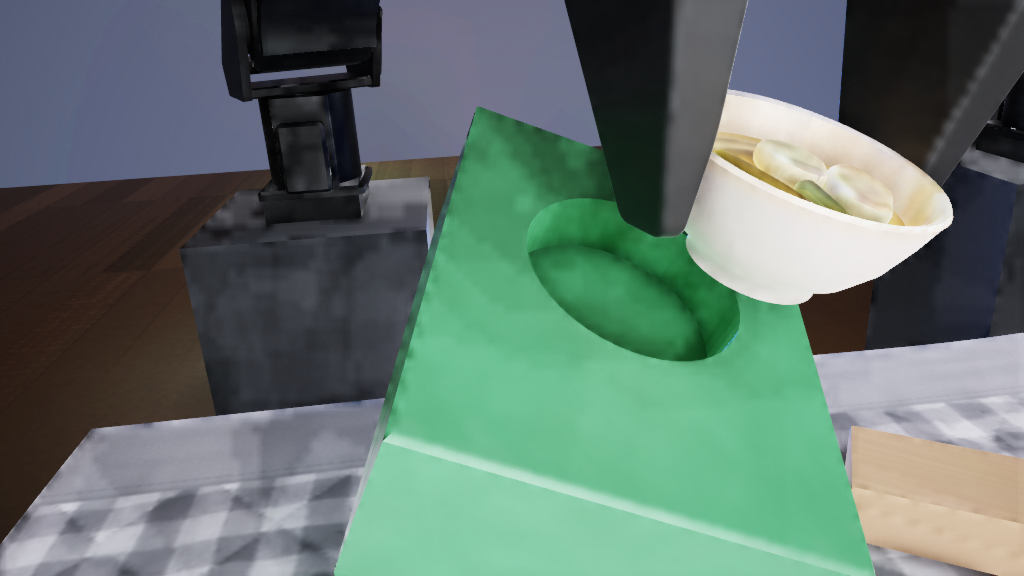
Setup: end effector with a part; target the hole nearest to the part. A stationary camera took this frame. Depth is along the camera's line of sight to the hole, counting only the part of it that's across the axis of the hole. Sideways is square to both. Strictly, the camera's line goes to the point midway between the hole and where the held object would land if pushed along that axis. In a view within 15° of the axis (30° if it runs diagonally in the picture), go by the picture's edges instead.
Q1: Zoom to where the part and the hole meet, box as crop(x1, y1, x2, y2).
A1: crop(460, 36, 1000, 576)
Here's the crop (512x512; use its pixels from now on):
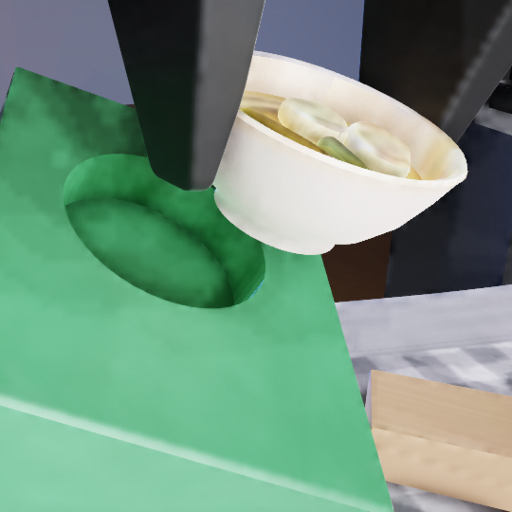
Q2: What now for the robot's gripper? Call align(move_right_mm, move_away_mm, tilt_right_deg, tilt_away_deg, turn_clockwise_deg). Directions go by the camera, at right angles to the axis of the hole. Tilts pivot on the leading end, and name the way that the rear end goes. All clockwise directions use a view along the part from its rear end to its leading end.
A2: align(-14.9, 2.4, 7, -5, 0)
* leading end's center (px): (274, 215)
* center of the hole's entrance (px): (166, 224)
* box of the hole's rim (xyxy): [63, 153, 265, 308]
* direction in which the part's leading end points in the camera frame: [-0.26, 0.80, 0.55]
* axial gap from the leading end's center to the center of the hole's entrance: 14.6 mm
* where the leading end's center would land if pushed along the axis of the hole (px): (232, 274)
